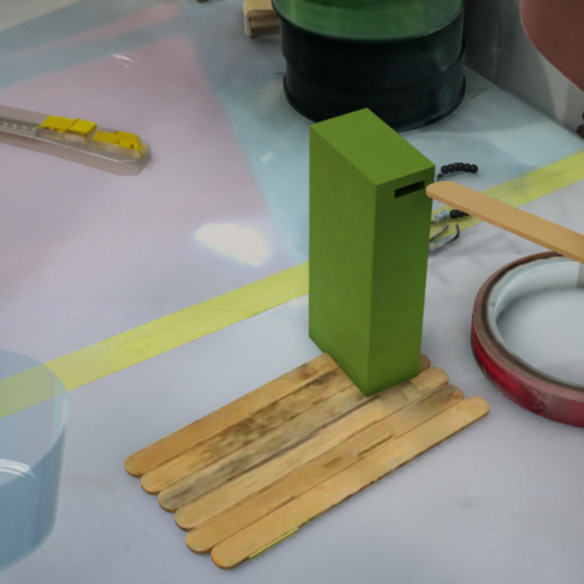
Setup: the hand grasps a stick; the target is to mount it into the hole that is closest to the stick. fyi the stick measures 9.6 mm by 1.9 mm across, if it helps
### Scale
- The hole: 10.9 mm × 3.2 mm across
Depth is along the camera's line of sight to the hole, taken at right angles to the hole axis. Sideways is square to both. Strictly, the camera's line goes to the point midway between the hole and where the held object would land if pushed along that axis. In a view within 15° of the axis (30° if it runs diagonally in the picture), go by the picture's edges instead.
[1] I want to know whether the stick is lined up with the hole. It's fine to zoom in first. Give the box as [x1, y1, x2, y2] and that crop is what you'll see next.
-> [320, 80, 520, 280]
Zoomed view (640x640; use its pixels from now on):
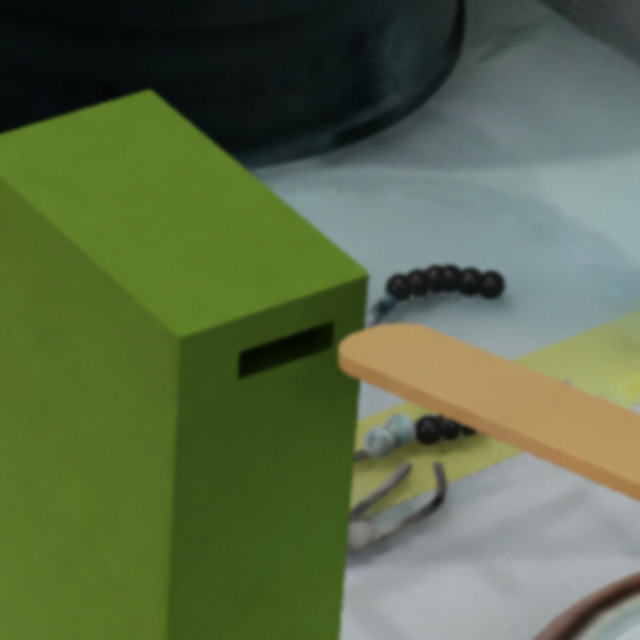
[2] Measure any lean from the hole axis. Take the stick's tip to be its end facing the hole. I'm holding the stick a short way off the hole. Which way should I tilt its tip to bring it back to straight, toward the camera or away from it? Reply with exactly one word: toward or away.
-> toward
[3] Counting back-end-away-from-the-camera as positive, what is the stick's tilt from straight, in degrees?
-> -7 degrees
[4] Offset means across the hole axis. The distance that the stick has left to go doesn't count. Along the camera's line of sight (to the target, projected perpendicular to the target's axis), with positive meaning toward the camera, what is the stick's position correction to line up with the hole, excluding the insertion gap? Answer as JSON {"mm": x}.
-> {"mm": -8.1}
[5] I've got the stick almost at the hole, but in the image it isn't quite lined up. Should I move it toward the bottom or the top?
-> bottom
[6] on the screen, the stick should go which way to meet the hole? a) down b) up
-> a
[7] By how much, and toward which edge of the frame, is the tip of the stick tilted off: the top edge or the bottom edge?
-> 12° toward the bottom edge
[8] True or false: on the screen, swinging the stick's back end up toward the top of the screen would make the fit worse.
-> True
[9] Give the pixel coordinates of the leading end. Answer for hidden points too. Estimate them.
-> (361, 339)
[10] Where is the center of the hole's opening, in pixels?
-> (286, 349)
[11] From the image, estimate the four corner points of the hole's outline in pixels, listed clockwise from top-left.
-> (239, 351), (334, 320), (332, 347), (237, 379)
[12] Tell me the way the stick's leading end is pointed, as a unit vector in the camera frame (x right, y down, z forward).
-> [-0.54, -0.33, 0.78]
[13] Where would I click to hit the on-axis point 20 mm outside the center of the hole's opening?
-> (405, 455)
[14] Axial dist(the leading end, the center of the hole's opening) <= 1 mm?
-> No
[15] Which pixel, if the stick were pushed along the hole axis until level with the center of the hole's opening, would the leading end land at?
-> (280, 269)
